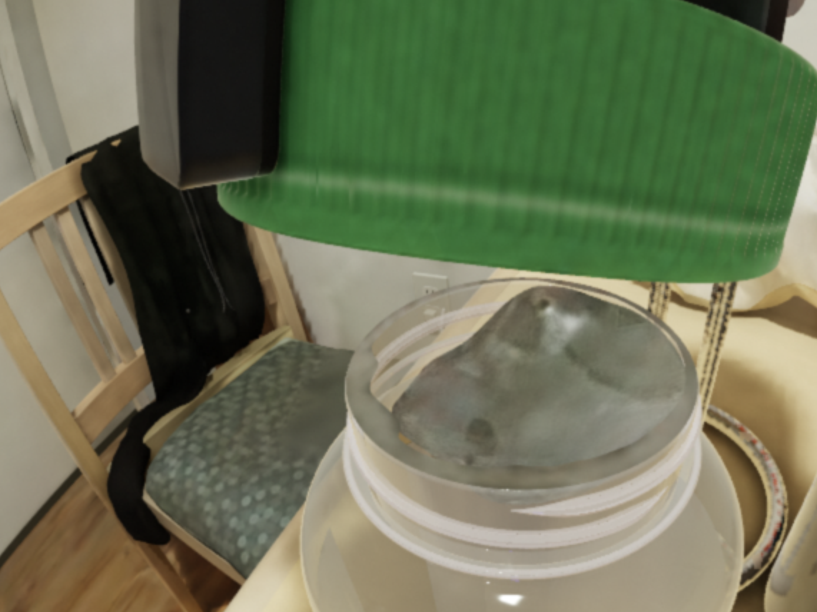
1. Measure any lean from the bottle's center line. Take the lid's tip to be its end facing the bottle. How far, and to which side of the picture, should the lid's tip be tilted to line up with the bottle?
8° to the right
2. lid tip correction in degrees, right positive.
8
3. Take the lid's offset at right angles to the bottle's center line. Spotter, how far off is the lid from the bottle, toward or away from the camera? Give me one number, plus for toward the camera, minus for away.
+3.8 mm
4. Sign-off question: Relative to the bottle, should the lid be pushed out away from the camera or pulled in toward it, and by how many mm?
Out away from the camera, 3.8 mm
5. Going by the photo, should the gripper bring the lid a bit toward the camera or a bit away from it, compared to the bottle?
A bit away from the camera, 3.8 mm.
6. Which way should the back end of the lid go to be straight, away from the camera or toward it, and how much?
Toward the camera, 9 degrees.
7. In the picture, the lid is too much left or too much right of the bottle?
Too much left
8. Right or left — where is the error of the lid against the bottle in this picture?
Left
